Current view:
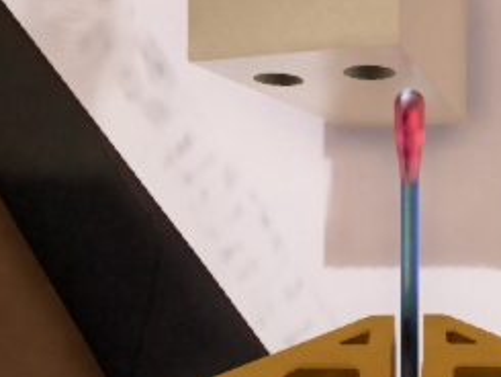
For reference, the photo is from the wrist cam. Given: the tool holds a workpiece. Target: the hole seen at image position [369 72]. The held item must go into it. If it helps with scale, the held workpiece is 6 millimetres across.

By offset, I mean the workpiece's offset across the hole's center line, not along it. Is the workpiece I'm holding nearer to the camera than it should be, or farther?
It's farther than it should be.

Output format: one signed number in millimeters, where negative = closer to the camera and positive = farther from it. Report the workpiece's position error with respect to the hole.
3.8

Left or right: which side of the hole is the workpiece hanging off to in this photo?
right

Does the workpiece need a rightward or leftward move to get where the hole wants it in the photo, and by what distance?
Leftward, 7.6 mm
